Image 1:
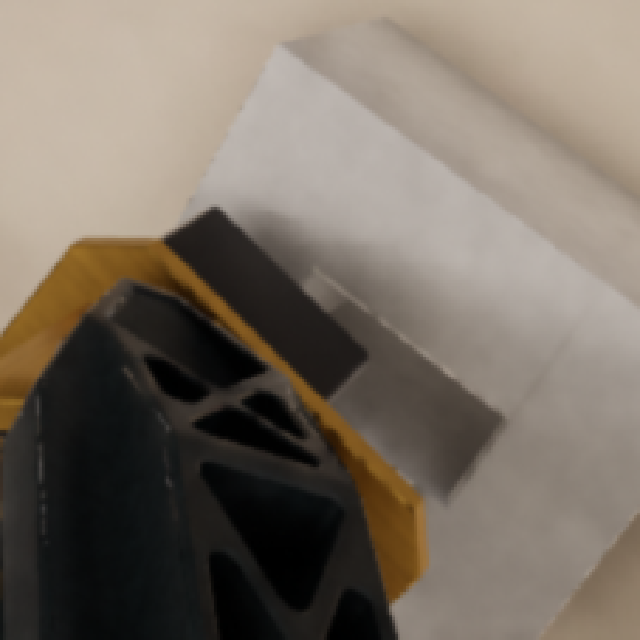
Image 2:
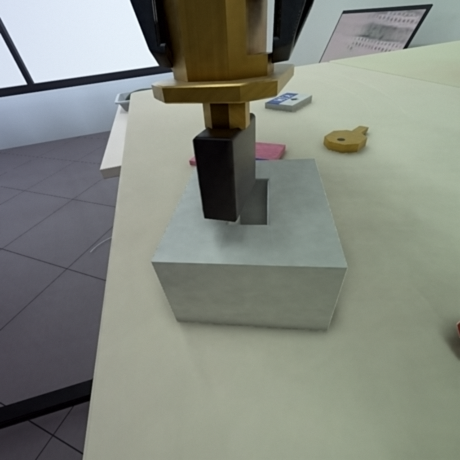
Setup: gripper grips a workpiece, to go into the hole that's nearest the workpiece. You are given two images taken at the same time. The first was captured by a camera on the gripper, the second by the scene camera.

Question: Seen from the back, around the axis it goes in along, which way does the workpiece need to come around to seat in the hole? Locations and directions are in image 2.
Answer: Counterclockwise

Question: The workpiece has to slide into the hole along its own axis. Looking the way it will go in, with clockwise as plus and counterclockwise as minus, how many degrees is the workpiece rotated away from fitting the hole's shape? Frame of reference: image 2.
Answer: +9.7°

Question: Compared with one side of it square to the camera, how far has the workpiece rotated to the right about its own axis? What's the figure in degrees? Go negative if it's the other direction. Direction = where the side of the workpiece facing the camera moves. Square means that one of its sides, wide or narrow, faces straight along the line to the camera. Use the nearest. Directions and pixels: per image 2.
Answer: -17.9
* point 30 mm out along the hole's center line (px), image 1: (269,467)
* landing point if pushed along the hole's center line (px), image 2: (234,222)
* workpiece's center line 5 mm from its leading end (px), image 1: (253,318)
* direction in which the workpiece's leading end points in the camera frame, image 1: [0.41, -0.27, 0.87]

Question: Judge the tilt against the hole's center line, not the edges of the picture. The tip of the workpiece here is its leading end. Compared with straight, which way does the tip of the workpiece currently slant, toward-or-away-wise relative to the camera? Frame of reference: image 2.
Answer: Toward the camera

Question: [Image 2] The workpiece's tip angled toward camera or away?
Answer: toward
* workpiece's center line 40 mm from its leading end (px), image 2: (222,42)
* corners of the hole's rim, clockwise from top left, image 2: (235,179), (268,178), (268,224), (227,223)
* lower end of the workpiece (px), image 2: (232,199)
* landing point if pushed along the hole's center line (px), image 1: (304,285)
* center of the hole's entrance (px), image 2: (250,198)
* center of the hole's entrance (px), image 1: (378,385)

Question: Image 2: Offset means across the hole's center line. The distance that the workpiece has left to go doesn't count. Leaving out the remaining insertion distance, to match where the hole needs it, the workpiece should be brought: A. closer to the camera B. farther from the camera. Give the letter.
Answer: B

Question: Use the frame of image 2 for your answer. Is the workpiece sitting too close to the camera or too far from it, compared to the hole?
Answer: Too close
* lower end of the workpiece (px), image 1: (270,304)
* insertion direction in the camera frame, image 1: [0.46, -0.21, 0.86]
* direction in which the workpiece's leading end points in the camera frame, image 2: [0.06, 0.80, 0.59]
